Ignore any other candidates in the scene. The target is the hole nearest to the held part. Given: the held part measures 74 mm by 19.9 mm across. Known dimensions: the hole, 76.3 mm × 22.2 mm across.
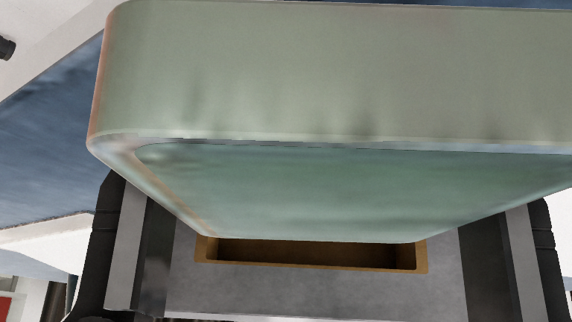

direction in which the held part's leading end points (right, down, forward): [-0.02, 0.28, 0.96]
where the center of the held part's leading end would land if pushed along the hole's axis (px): (306, 218)
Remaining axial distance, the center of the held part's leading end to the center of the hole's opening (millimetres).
Unclear from nearly end-on: about 3 to 20 mm. A side view would help.
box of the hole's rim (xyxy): [205, 200, 416, 270]
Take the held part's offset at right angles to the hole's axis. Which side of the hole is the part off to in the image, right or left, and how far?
Left, 3 mm
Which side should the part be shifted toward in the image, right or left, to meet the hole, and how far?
Right, 3 mm
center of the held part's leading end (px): (308, 213)
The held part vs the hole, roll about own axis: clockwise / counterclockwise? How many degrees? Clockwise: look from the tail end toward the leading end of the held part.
counterclockwise, 1 deg
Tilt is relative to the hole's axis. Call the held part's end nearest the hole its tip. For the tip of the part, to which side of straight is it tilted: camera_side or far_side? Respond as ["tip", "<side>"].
["tip", "far_side"]
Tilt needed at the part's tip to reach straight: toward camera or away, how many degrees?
Toward, 7°
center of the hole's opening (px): (311, 234)
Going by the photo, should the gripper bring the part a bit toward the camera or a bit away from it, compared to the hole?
A bit toward the camera, 5 mm.
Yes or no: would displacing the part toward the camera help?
Yes
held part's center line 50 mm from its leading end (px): (320, 180)
